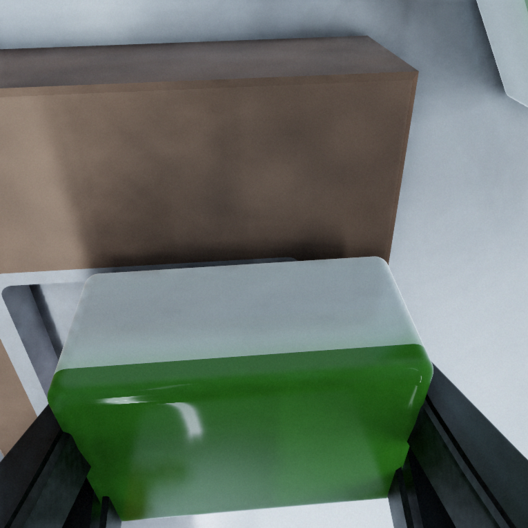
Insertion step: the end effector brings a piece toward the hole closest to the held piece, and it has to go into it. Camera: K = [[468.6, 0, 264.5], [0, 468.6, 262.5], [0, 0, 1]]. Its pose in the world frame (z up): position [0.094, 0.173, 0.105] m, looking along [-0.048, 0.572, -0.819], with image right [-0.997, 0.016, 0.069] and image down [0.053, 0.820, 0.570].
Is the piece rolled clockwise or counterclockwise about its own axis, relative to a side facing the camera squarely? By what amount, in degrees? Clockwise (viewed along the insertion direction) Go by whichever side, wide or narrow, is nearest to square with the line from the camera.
0.7° counterclockwise

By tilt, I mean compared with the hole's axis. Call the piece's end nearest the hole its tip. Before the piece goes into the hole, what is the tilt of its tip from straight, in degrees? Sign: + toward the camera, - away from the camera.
+3.8°

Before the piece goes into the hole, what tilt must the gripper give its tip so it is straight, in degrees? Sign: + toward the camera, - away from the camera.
-3.8°

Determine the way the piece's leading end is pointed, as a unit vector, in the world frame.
[0.01, -0.07, -1.00]

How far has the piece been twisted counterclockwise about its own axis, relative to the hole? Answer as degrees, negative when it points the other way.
0.1

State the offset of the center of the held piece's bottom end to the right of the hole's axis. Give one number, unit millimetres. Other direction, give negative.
17.2

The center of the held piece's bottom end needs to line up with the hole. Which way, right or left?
Left

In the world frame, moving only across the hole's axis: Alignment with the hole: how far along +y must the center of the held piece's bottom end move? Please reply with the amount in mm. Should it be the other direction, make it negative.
8.3

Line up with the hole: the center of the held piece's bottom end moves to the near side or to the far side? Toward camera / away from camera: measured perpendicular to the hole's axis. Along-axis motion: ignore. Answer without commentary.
Far side

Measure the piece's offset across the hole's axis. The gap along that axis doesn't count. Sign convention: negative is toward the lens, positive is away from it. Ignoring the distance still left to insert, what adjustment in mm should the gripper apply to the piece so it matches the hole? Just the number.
10.9

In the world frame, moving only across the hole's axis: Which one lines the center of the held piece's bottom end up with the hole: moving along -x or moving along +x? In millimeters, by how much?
18.6 mm +x

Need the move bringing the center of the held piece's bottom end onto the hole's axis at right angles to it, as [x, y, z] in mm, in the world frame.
[18.6, 8.3, 0.0]

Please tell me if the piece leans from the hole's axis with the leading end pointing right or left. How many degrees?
0.9° left

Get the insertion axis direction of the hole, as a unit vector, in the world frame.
[0.00, 0.00, -1.00]
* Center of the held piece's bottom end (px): x=242, y=333
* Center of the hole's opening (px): x=157, y=350
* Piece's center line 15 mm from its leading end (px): x=246, y=397
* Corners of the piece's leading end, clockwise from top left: x=85, y=269, x=385, y=250, x=361, y=381, x=129, y=399
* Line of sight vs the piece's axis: 47.2°
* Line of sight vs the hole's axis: 45.8°
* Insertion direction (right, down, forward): [-0.07, -0.57, 0.82]
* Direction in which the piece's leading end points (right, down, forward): [-0.08, -0.62, 0.78]
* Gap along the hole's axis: 5.0 mm
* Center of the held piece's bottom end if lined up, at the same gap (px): x=154, y=368
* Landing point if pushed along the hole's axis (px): x=242, y=316
